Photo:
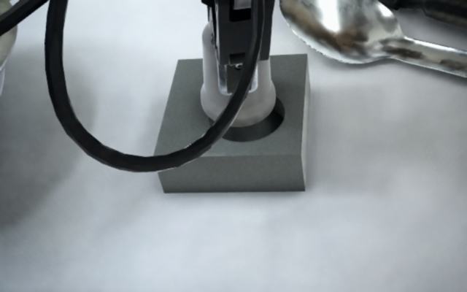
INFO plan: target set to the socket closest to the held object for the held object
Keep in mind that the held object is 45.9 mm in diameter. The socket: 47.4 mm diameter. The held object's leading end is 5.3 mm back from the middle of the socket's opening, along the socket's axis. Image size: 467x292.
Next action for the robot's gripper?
Tilt the held object's top 5° left and 6° away from the camera, pivoting on its leading end. Shift the held object 3.4 mm right and 8.6 mm towards the camera. Then guide it straight in.
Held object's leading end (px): (238,100)
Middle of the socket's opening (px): (246,114)
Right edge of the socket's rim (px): (284,107)
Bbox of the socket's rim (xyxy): [208, 89, 284, 142]
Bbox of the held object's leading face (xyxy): [201, 74, 275, 127]
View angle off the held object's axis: 44°
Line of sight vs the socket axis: 48°
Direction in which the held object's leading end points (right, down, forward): [0.04, 0.64, 0.76]
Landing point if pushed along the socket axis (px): (239,106)
